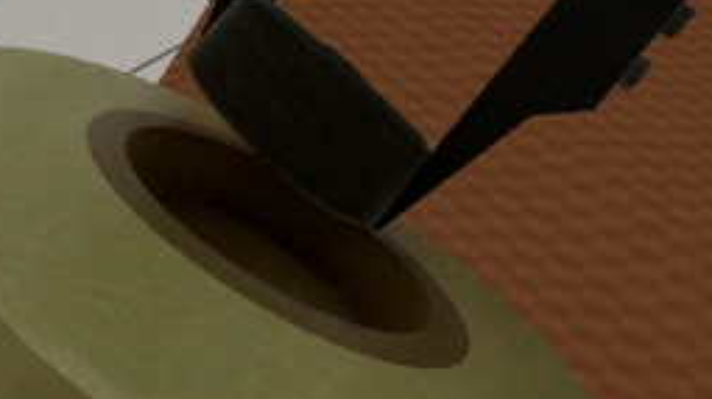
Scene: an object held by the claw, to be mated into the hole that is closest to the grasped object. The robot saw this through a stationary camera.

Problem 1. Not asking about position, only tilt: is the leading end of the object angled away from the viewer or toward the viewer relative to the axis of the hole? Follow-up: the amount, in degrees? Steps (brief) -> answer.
If it were straight, the object would be seen about 79° from end-on
It's seen about 81° from end-on
Its back end leans 81 - 79 = 2° away from the viewer, so its leading end points toward the viewer
Answer: 2° toward

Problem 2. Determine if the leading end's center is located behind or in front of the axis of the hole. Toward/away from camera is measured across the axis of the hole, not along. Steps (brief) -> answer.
Leading end at [270, 147], hole at [281, 212]
Gap along the axis ≈ 3.5 mm
Pushed straight in, it lands at [259, 165]
Its miss has a component of 29.3 px away from the viewer
Scale that way ≈ 1.71 px/mm
Offset = 29.3 / 1.71 = 17.1 mm
Answer: Behind

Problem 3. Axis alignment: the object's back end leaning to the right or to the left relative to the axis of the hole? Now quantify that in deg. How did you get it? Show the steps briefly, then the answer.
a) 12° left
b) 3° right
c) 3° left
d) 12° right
Leading end at [270, 147]
10 mm back along its center line: [310, 101]
If it were straight, that would be at [299, 94]
The difference has a component of 12.8 px to the right
At about 6.01 px/mm, that's 12.8 / 6.01 = 2.1 mm
Its back end leans asin(2.1 / 10) = 12° that way, so its leading end points to the left
Answer: d
